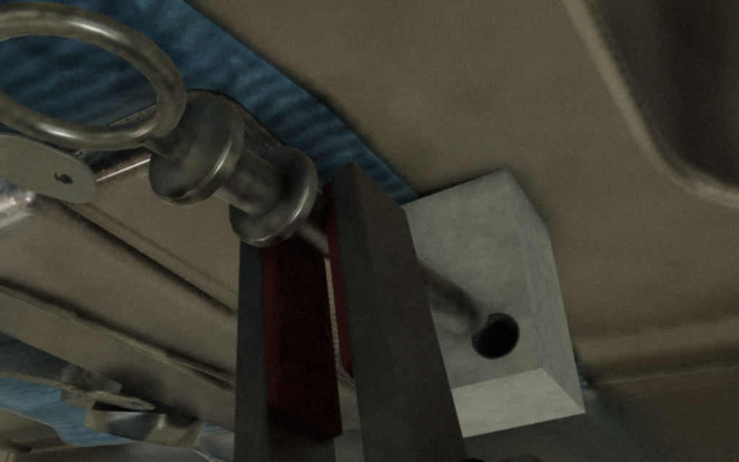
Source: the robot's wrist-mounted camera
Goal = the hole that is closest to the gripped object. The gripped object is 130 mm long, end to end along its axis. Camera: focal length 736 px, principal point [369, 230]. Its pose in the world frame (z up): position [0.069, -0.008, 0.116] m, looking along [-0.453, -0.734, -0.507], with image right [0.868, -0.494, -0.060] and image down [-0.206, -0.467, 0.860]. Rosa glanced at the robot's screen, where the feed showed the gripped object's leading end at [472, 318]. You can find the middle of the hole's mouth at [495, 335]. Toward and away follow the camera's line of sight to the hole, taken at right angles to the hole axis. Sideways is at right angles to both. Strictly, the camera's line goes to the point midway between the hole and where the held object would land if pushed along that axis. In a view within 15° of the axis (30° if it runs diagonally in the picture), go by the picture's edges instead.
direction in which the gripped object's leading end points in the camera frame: [0.56, 0.36, 0.75]
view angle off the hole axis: 30.3 deg
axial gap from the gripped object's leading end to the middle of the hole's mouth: 5 mm
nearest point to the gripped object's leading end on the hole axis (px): [487, 328]
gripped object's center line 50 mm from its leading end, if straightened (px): [373, 223]
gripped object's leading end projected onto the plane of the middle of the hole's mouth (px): [479, 325]

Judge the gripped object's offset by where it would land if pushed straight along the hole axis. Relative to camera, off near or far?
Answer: Far

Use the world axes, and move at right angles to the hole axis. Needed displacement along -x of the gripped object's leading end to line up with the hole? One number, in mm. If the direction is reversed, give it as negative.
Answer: -4

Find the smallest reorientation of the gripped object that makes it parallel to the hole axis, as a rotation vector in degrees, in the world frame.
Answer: [-6, 0, -4]

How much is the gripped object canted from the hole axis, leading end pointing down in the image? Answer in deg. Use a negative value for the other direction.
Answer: -7.2

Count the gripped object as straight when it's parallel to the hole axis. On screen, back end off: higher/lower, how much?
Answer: Lower, 7.2°

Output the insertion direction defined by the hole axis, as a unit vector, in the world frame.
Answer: [0.00, -1.00, 0.00]

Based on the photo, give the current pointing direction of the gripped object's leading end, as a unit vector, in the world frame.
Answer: [0.08, -0.99, -0.10]
